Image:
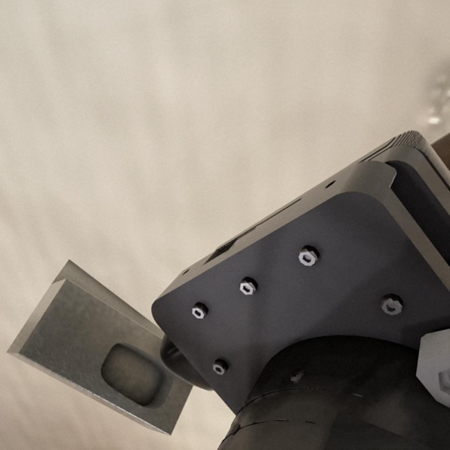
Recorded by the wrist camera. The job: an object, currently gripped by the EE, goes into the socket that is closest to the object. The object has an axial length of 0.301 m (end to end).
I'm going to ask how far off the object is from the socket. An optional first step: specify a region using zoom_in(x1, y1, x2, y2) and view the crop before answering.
zoom_in(10, 200, 260, 450)
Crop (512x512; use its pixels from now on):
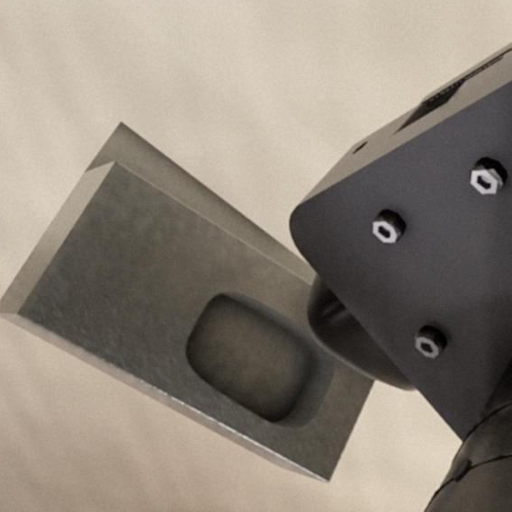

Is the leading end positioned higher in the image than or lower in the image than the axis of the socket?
Higher

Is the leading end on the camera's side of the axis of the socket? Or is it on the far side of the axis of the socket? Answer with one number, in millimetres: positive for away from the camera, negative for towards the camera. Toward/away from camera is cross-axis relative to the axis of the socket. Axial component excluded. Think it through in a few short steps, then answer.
Leading end at [349, 339], socket at [262, 359]
Gap along the axis ≈ 13.7 mm
Pushed straight in, it lands at [325, 337]
Its miss has a component of 58.8 px away from the camera
Scale that way ≈ 3.43 px/mm
Offset = 58.8 / 3.43 = 17.1 mm
Final answer: 17.1

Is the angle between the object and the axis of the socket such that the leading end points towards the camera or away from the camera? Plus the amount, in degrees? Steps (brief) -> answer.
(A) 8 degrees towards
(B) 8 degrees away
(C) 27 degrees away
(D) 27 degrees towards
Leading end at [349, 339]
10 mm back along its center line: [373, 325]
If it were straight, that would be at [368, 340]
The difference has a component of 4.8 px away from the camera
At about 3.46 px/mm, that's 4.8 / 3.46 = 1.4 mm
Its back end leans asin(1.4 / 10) = 8° that way, so its leading end points towards the camera
Final answer: A
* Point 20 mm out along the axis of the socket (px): [296, 363]
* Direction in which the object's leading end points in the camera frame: [-0.66, 0.50, 0.57]
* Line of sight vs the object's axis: 43 degrees
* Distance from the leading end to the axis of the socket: 18.5 mm
